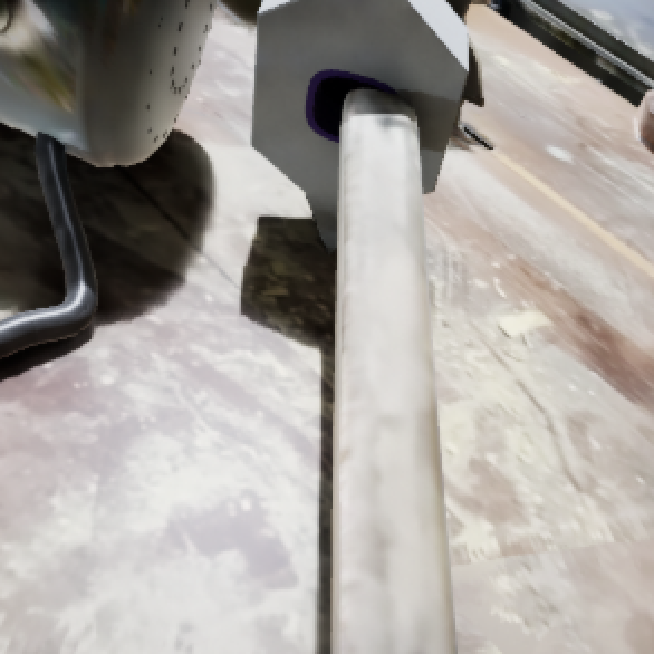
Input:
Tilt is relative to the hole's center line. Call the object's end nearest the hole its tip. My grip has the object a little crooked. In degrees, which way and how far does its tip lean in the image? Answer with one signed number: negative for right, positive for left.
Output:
6°
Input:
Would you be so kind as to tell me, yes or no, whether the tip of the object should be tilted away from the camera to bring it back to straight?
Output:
Yes
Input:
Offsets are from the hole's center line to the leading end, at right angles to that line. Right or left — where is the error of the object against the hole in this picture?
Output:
Right
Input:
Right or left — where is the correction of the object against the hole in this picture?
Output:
Left
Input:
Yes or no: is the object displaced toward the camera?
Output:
Yes
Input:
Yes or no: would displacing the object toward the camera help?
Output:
No
